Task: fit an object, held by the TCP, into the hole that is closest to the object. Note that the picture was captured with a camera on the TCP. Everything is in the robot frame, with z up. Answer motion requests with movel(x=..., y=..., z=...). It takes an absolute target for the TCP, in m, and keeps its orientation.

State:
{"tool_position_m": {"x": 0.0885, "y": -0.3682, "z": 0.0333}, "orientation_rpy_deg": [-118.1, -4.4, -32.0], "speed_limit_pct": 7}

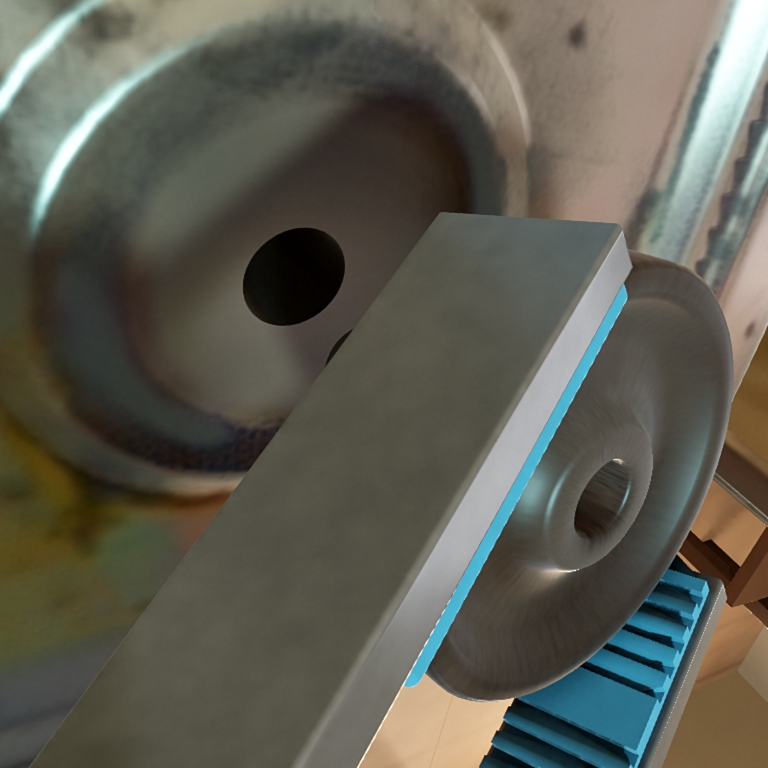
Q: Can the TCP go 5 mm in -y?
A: movel(x=0.0885, y=-0.3732, z=0.0333)
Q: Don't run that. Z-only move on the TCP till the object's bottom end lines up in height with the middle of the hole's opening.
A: movel(x=0.0885, y=-0.3682, z=0.0077)
